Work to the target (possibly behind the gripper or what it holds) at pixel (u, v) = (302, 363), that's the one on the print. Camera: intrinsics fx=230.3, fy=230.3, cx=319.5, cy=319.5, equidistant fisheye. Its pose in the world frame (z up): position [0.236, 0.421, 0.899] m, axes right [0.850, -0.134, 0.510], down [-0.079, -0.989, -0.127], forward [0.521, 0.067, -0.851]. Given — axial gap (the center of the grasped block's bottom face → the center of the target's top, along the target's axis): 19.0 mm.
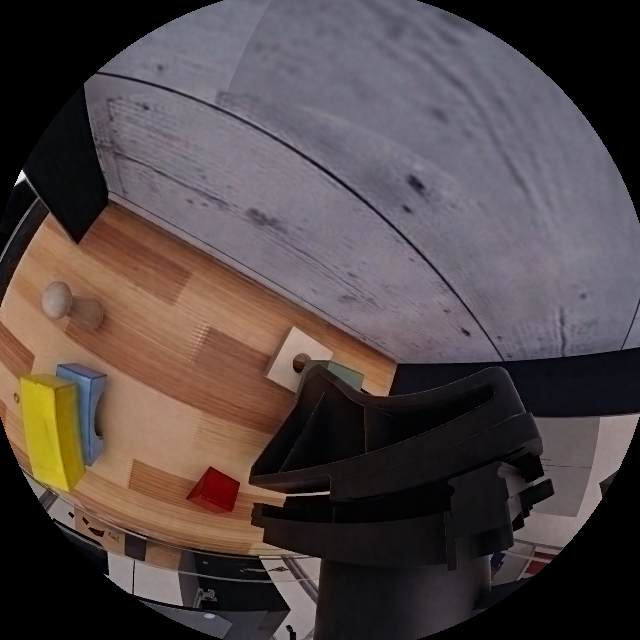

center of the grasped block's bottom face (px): (317, 385)
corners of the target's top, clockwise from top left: (293, 325), (333, 352), (312, 400), (266, 377)
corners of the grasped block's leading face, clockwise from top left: (306, 359), (339, 372), (328, 409), (293, 399)
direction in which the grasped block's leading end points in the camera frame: [-0.51, 0.14, 0.85]
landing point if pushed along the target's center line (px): (305, 382)
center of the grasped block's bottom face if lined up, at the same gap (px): (314, 365)
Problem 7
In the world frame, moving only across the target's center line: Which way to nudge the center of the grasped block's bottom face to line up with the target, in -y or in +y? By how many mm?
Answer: +y, 14.9 mm
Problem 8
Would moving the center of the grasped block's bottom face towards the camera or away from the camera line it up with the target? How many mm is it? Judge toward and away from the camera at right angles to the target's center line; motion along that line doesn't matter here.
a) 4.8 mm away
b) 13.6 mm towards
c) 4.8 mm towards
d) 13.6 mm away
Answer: c
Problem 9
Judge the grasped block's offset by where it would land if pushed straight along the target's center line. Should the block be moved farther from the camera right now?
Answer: No
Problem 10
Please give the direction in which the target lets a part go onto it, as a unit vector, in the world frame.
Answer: [0.00, 0.00, -1.00]
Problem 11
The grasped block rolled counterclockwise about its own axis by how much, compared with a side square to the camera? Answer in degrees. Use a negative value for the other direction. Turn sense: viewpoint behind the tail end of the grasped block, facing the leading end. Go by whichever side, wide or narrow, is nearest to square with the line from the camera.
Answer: -6
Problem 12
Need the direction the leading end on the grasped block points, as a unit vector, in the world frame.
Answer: [0.00, -0.02, -1.00]
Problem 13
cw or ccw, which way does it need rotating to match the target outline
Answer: cw
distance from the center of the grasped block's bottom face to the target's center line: 14.9 mm
